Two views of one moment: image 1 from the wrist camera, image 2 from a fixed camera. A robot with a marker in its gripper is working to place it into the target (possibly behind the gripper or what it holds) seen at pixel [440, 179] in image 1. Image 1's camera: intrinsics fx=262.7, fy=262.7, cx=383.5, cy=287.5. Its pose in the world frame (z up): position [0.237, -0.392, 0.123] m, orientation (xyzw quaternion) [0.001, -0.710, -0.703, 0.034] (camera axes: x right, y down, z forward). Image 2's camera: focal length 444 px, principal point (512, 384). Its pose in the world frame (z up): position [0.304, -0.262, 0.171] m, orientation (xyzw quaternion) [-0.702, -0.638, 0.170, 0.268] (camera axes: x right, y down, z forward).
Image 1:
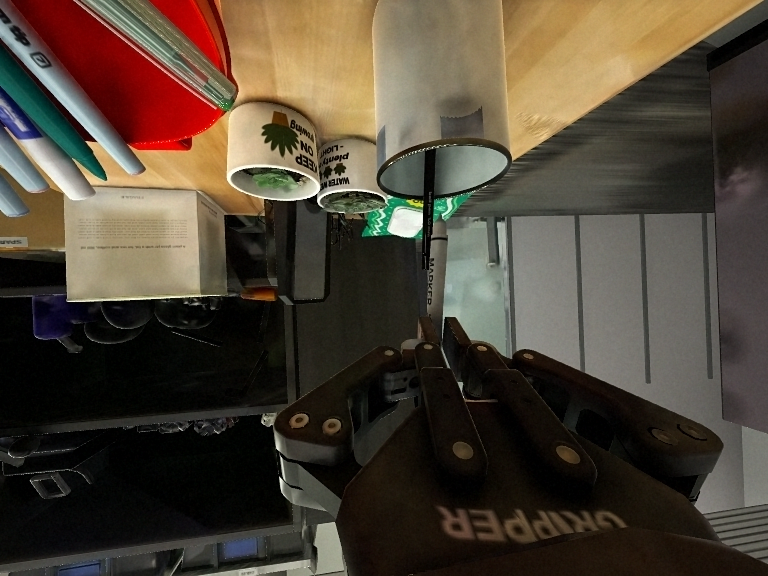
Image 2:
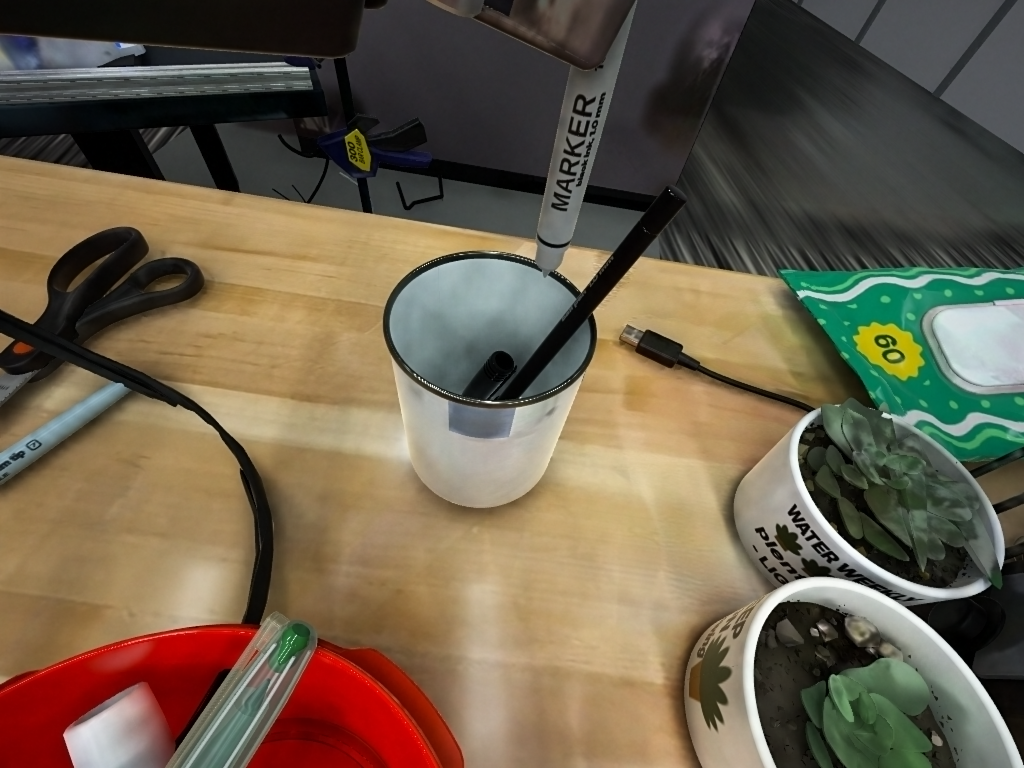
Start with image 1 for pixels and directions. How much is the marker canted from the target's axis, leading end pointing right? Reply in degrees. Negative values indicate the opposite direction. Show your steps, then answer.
Leading end at (440, 212)
50 mm back along its center line: (436, 290)
If it were straight, that would be at (444, 290)
The difference has a component of 7.3 px left
At about 1.61 px/mm, that's 7.3 / 1.61 = 4.5 mm
Its rear end leans asin(4.5 / 50) = 5° that way, so its leading end points right
Final answer: 5

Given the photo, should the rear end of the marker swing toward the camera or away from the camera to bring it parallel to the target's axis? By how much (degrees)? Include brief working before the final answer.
If it were straight, the marker would be seen about 74° from end-on
It's seen about 73° from end-on
Its rear end leans 74 - 73 = 1° toward the camera, so its leading end points away from the camera
Final answer: away, 1 deg

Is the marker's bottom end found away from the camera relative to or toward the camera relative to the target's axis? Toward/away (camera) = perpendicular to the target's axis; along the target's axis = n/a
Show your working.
Image 1: leading end at (440, 212), target at (440, 179)
Image 2: leading end at (544, 276), target at (492, 316)
Let g be the gap along the axis, d the offset away from image 1's camera, and s the offset to the right in image 1
s ≈ -1.3 mm
In image 1 it looks 19.8 mm out along the axis: 0.93 g + 0.37 d = 19.8
In image 2 it looks 15.9 mm across the axis (right is positive): 0.9 d - 0.43 s = 15.9
Solving: g = 14.5 mm, d = 17.0 mm
Final answer: away
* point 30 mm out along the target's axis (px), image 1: (443, 230)
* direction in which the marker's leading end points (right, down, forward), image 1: [0.05, -1.00, 0.02]
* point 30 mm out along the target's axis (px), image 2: (499, 243)
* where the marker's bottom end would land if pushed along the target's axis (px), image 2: (538, 308)
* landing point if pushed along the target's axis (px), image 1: (439, 189)

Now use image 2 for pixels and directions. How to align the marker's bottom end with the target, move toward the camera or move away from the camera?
toward

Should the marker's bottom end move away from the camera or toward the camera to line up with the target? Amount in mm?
toward, 7.3 mm
